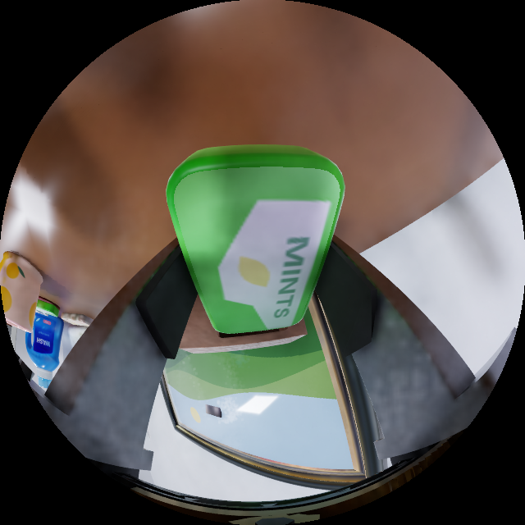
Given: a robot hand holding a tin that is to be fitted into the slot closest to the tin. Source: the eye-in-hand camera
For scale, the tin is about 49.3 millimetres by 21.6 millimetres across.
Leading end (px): [256, 316]
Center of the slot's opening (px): [251, 318]
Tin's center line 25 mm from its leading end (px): [256, 291]
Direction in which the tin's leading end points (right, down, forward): [-0.02, 0.72, 0.70]

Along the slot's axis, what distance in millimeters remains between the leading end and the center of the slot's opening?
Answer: Unclear from this far: roughly 19 to 33 mm. A closer look would settle it.
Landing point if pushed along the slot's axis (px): [252, 325]

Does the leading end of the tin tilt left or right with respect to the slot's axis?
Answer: Right

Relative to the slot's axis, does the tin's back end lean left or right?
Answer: Left

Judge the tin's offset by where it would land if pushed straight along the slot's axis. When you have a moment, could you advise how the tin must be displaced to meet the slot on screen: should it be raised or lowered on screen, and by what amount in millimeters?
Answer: Raised, 4.7 mm

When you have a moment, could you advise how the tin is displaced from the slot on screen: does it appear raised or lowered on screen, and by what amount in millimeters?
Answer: Lowered, 4.7 mm

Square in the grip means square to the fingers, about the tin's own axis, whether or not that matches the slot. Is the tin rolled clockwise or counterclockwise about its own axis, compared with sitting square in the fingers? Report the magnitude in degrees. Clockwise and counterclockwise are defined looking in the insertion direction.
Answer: Counterclockwise, 6°

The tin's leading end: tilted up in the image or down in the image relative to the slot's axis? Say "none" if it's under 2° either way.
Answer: Down

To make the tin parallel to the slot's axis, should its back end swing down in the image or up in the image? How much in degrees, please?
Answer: Down, 13°

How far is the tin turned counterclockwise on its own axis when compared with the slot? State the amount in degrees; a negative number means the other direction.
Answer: -2

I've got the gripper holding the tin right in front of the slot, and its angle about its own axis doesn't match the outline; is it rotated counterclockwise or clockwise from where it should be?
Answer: It's rotated 2° clockwise from where it should be.
